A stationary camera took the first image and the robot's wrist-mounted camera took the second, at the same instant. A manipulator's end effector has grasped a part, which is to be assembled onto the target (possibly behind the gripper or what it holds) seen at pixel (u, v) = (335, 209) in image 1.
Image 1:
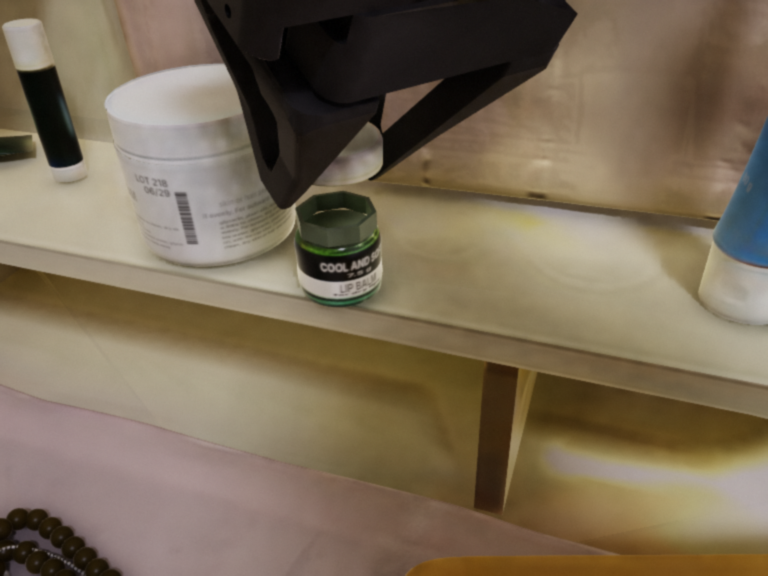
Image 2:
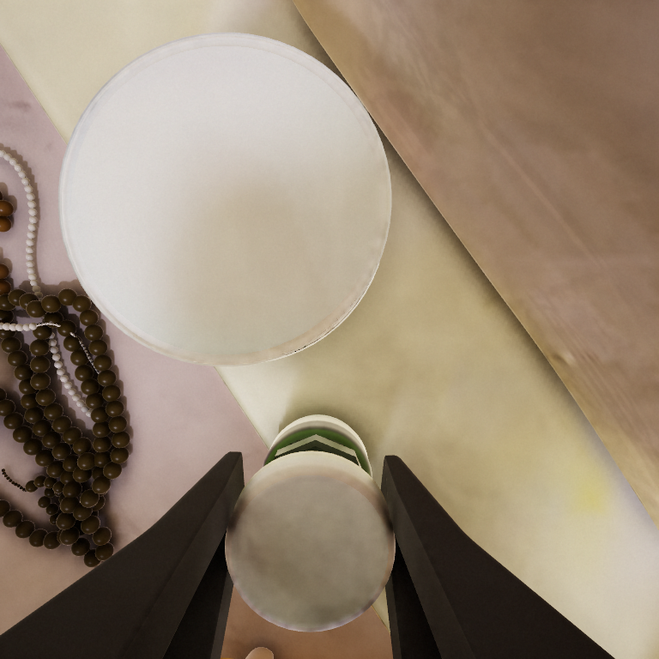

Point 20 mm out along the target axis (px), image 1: (331, 153)
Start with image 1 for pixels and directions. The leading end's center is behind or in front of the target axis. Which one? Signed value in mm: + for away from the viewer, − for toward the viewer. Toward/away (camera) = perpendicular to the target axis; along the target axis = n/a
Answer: -0.4
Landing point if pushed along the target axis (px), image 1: (335, 210)
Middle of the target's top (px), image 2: (315, 496)
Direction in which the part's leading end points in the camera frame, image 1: [-0.02, 0.79, 0.61]
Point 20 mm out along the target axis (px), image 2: (312, 532)
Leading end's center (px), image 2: (311, 528)
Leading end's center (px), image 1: (331, 161)
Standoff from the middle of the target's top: 17.5 mm
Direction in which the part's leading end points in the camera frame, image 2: [-0.01, -0.07, 1.00]
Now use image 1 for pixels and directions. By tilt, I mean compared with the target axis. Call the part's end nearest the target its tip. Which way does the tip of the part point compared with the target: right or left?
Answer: Left
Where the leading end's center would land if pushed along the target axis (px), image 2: (314, 498)
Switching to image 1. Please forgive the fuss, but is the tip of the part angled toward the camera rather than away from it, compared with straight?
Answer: No
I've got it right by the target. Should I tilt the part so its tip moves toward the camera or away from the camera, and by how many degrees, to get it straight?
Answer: Tip toward the camera, 3°
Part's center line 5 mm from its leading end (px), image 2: (310, 541)
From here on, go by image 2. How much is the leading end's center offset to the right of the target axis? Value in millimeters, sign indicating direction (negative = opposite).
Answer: -0.2
